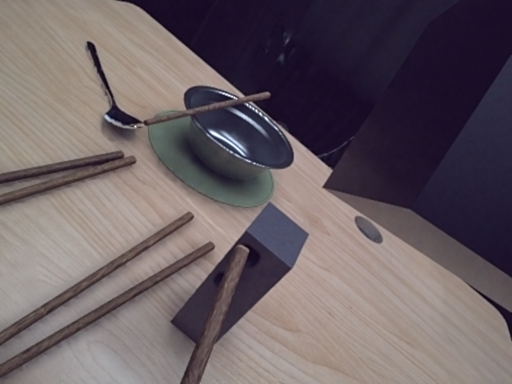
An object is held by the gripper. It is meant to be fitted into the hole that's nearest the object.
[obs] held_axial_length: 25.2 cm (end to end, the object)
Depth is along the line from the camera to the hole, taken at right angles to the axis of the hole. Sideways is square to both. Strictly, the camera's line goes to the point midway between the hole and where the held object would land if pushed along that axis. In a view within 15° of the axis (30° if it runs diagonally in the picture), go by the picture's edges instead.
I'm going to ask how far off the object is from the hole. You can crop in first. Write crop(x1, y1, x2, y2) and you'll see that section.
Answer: crop(180, 200, 280, 300)
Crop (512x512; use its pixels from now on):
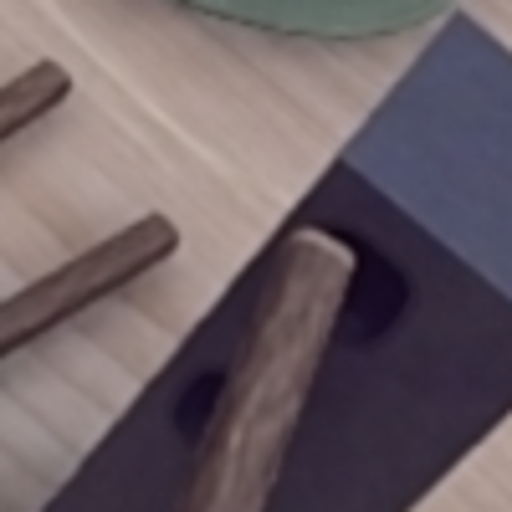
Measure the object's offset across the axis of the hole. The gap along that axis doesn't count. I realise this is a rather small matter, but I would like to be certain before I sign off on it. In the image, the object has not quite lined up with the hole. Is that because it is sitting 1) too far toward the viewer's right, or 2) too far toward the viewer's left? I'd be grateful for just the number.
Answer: 2
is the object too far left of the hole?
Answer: yes
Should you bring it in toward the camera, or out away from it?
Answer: Out away from it
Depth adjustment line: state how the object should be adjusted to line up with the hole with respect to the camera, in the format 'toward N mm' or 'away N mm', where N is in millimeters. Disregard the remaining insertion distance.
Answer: away 5 mm
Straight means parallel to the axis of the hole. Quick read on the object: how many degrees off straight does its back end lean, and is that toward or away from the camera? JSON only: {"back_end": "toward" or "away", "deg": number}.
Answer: {"back_end": "away", "deg": 7.5}
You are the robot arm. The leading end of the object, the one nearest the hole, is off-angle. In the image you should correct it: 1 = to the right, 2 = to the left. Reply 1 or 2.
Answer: 1
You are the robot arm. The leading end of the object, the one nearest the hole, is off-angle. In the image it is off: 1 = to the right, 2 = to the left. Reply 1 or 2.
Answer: 2
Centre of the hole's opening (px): x=349, y=286
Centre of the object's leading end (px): x=316, y=255
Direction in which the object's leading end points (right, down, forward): [0.24, -0.57, 0.79]
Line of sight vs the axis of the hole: 39.0 degrees
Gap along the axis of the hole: 6 mm
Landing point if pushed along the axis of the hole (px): x=338, y=227
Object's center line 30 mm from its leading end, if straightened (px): x=187, y=425
